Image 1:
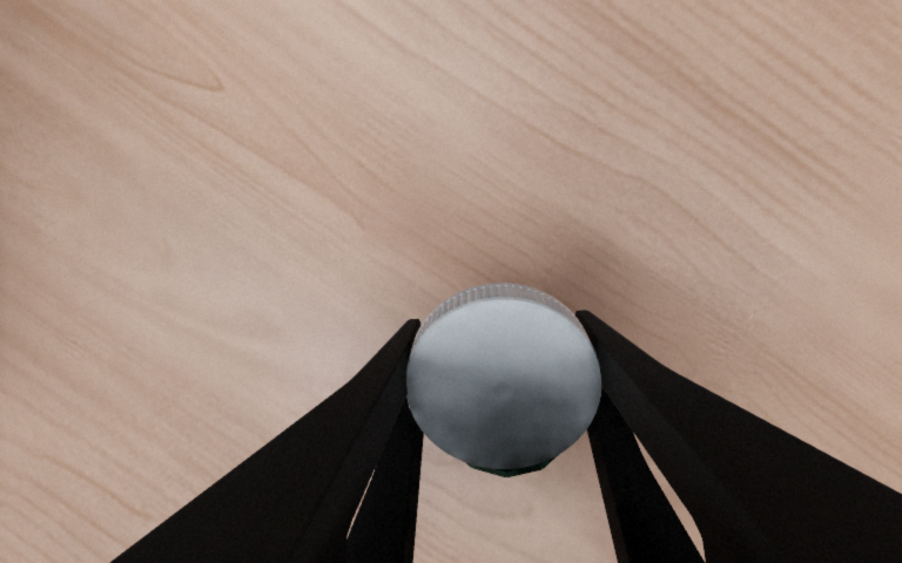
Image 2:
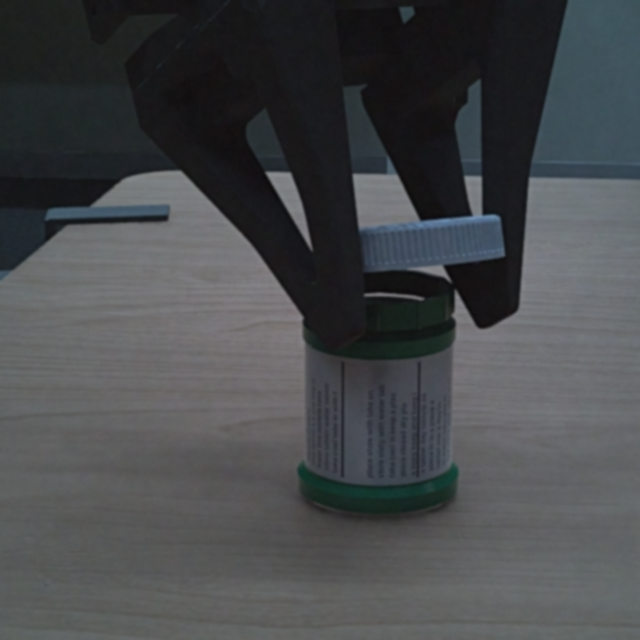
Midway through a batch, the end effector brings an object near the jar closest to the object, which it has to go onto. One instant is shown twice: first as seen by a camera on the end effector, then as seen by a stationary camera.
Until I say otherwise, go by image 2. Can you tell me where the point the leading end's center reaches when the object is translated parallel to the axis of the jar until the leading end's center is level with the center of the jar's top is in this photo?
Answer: x=414, y=295
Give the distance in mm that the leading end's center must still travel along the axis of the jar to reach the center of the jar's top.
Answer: 7.4 mm
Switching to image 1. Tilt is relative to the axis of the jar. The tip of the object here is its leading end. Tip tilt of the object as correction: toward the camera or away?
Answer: As correction, the tip should be tilted 13° away from the camera.
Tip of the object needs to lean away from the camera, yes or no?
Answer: Yes
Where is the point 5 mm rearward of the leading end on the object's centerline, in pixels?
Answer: x=501, y=380
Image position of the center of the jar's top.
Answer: x=506, y=409
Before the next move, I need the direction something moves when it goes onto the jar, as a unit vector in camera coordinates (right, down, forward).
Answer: [0.05, -0.09, 0.99]
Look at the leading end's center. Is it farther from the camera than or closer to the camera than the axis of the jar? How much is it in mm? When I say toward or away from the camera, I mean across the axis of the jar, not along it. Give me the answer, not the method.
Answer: Closer, 12.8 mm
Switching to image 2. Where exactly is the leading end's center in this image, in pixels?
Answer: x=415, y=264
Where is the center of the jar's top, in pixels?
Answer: x=379, y=285
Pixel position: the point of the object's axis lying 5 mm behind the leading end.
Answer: x=412, y=242
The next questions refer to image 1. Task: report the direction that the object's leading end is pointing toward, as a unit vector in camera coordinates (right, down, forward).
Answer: [0.06, -0.31, 0.95]
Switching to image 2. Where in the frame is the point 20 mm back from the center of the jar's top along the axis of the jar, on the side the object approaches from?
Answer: x=379, y=201
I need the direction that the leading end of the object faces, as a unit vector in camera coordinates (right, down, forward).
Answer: [0.10, 0.99, 0.06]
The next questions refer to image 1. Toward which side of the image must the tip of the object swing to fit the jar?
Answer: Left
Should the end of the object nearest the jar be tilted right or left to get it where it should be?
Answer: left
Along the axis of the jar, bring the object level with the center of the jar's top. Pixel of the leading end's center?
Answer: x=498, y=359
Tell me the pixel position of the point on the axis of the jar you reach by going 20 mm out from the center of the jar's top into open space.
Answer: x=514, y=448
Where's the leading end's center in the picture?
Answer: x=500, y=368
